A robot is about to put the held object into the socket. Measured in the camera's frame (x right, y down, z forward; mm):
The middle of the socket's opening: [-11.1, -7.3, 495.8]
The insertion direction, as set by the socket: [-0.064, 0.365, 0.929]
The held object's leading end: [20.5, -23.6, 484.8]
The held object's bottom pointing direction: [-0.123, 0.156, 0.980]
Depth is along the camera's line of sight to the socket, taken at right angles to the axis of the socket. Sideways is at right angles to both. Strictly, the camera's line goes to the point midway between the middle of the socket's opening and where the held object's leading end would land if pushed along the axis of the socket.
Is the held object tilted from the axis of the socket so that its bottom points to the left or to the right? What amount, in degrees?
Left, 6°
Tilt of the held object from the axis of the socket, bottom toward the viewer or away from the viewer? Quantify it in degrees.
Away, 12°
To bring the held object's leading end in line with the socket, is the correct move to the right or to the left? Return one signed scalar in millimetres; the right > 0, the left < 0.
-28.2
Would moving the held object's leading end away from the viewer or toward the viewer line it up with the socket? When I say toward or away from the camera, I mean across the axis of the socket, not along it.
Toward
